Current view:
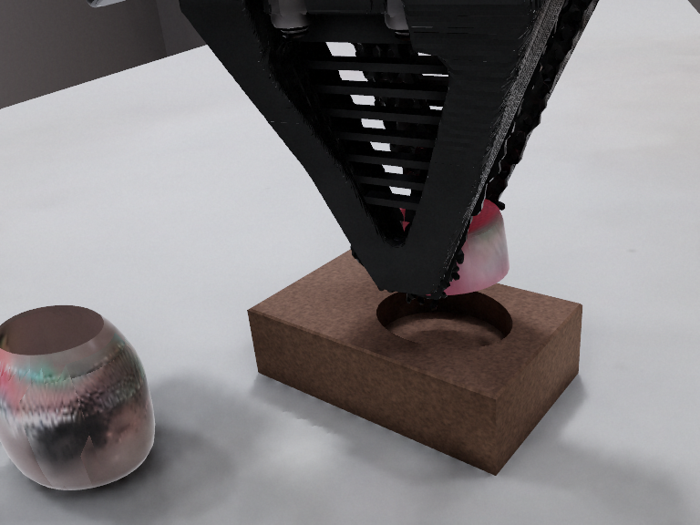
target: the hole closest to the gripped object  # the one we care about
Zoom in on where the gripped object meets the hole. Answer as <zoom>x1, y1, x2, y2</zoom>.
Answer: <zoom>350, 190, 600, 440</zoom>
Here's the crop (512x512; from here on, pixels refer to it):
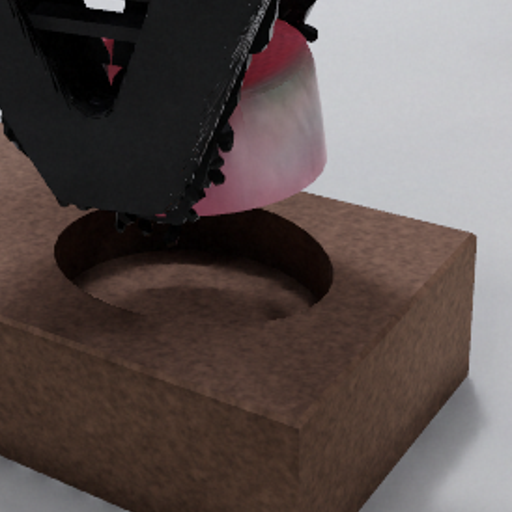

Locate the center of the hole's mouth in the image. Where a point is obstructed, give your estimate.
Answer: (193, 254)

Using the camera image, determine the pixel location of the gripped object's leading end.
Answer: (189, 156)

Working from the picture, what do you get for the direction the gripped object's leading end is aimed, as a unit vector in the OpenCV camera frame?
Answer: [0.22, 0.88, 0.42]

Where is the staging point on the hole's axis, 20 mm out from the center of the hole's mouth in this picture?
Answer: (188, 107)

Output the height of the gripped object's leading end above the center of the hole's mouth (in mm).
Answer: 13 mm

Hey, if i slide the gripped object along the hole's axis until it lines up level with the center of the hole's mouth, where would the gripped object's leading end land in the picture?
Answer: (192, 253)

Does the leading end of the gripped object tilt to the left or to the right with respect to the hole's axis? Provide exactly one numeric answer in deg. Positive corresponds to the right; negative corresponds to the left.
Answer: +7.6

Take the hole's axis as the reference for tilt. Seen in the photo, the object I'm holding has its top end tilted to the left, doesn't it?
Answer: Yes

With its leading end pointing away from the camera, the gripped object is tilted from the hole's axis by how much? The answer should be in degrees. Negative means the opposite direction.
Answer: +1.4

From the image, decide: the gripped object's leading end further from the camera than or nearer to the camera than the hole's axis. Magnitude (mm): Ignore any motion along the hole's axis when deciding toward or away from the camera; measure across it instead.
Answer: 0 mm
